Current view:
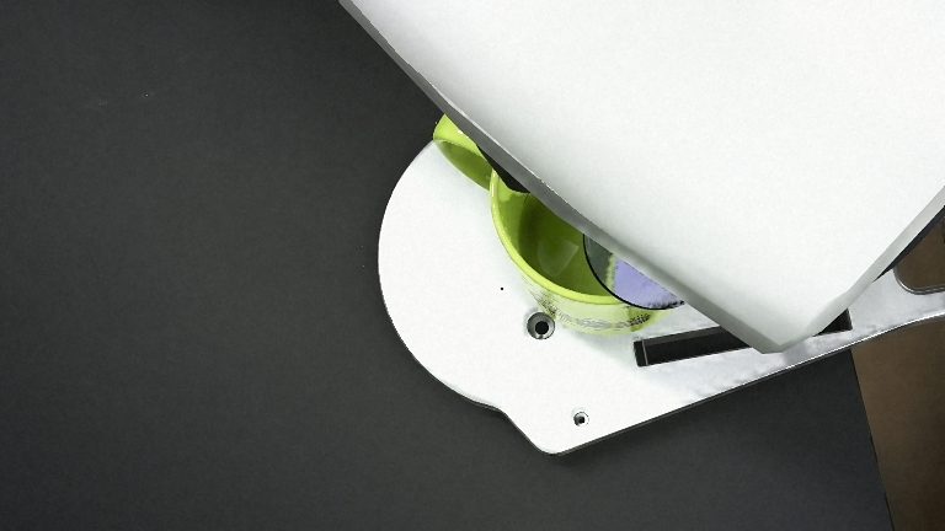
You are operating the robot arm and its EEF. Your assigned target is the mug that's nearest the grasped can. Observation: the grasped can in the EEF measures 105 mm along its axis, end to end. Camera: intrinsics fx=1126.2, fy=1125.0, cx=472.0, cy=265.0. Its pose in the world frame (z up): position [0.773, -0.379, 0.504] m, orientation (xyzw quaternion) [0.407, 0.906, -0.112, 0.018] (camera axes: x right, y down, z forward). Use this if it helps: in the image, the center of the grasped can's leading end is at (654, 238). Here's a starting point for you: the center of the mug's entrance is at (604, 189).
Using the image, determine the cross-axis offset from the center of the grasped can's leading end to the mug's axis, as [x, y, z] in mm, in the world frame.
[-3.1, -26.2, 0.0]
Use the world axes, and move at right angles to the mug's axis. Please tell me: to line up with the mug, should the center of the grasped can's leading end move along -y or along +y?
-y
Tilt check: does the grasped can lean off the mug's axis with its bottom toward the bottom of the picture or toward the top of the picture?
Up
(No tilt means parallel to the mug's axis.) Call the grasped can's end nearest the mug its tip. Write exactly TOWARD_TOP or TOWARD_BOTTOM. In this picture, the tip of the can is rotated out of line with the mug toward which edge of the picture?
TOWARD_TOP
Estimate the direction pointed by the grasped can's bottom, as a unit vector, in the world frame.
[0.04, -0.14, -0.99]
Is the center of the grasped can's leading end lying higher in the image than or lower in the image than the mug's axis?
Lower
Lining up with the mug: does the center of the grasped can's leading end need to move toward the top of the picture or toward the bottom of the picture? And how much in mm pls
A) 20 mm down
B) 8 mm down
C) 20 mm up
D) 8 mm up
C
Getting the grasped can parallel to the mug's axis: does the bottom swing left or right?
Right
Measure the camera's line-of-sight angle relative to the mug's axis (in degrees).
15°
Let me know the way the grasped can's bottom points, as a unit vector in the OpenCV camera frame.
[-0.01, 0.13, 0.99]
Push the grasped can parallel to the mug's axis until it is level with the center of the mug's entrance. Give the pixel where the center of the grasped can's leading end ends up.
(653, 240)
